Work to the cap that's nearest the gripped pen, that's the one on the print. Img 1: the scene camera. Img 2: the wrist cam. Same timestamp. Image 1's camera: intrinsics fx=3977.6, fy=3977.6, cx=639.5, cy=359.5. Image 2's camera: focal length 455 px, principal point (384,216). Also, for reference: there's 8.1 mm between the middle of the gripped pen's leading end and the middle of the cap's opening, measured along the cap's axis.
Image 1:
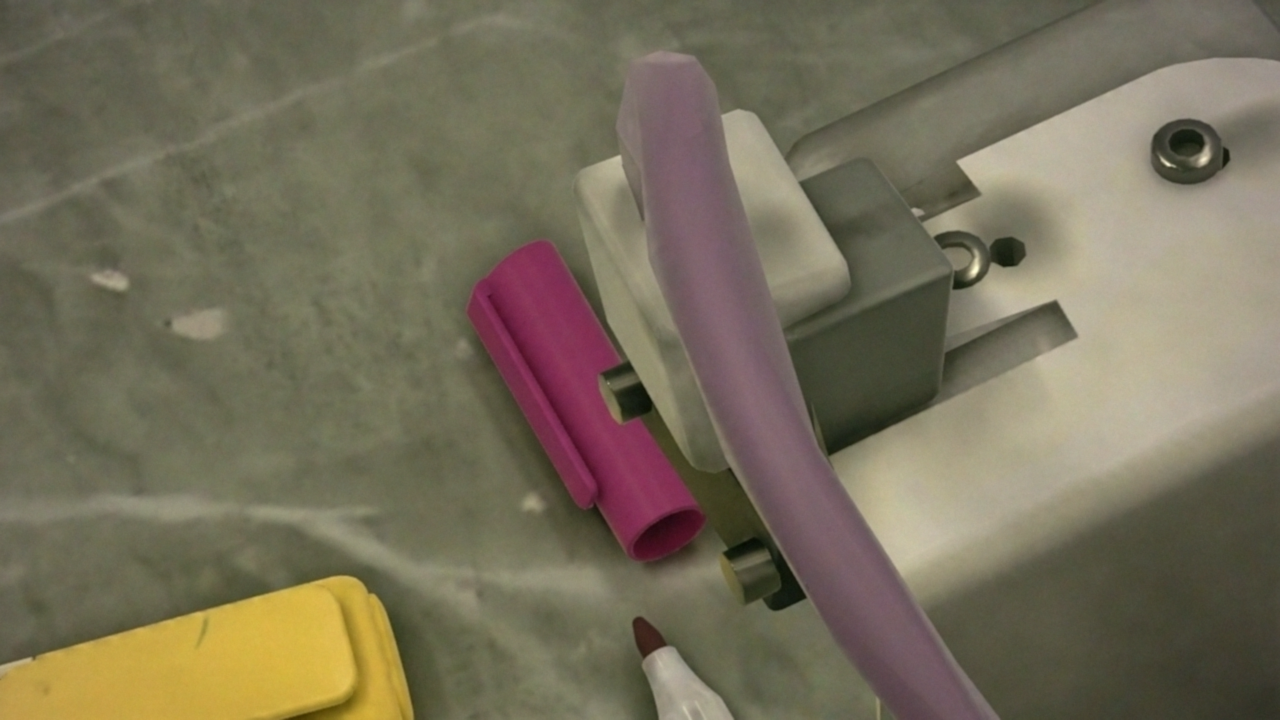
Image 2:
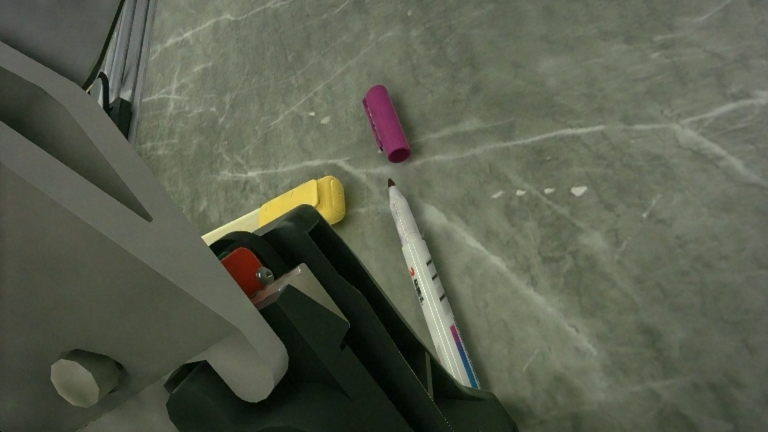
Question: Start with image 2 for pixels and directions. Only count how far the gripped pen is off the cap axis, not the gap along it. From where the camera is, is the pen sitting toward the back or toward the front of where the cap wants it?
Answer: back

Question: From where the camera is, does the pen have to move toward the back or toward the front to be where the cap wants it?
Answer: front

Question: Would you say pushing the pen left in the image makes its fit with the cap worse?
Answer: Yes

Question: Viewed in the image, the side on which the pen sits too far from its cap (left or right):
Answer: Left

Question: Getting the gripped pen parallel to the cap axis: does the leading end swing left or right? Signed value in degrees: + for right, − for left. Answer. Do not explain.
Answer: 0

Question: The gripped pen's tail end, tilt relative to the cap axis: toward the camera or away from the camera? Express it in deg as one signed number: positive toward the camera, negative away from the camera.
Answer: -1

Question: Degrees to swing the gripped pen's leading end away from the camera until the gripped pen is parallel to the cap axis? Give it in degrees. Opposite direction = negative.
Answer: 1
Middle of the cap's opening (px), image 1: (668,534)
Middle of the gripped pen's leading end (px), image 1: (636,617)
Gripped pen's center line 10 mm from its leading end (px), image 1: (675,687)
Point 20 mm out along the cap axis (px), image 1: (747,670)
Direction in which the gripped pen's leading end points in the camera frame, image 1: [-0.46, -0.77, 0.44]
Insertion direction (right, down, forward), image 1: [-0.46, -0.76, 0.45]
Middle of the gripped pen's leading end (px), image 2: (389,178)
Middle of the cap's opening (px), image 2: (399,155)
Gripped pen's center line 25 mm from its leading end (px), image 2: (405,225)
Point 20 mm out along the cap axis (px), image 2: (412,190)
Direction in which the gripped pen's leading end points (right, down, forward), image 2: [-0.28, -0.82, 0.50]
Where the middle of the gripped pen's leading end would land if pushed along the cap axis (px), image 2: (384,165)
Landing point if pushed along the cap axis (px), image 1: (604,562)
